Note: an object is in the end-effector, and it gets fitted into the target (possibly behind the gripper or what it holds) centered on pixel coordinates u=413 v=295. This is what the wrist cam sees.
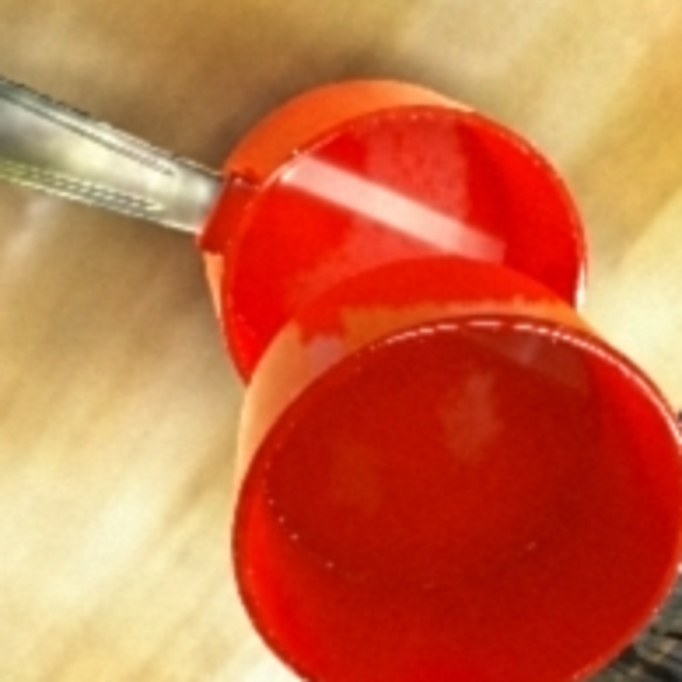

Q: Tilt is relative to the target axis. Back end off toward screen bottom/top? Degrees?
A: Toward screen top, 5°
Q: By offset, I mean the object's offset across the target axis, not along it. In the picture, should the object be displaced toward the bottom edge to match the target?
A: No
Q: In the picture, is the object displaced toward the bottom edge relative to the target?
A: Yes
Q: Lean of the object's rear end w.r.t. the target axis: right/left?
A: left
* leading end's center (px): x=429, y=436
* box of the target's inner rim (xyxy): [231, 119, 576, 450]
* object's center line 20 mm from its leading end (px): x=456, y=499
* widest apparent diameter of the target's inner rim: 358 px
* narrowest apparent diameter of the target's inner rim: 320 px
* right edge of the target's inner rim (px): x=577, y=297
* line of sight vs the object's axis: 28 degrees
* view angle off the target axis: 29 degrees
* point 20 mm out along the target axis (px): x=449, y=340
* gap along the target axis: 37 mm
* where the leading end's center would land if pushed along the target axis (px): x=368, y=336
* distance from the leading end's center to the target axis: 12 mm
